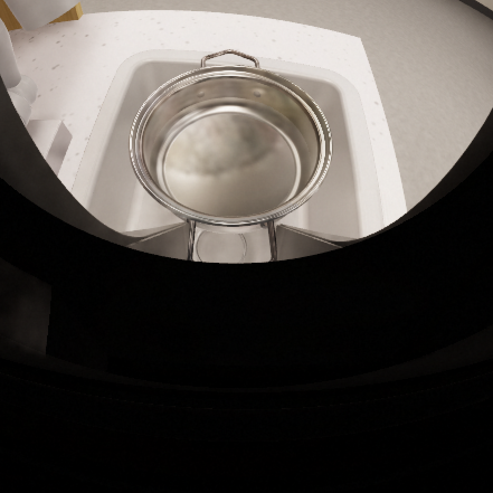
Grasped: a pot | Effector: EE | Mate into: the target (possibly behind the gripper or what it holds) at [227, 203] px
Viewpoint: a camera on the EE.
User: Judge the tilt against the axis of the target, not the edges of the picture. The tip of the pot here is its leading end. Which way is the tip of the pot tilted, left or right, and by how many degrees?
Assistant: Right, 3 degrees
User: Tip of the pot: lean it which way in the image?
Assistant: Left
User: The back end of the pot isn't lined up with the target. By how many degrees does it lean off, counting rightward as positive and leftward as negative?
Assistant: -3°
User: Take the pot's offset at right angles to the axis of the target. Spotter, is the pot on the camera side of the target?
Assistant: No
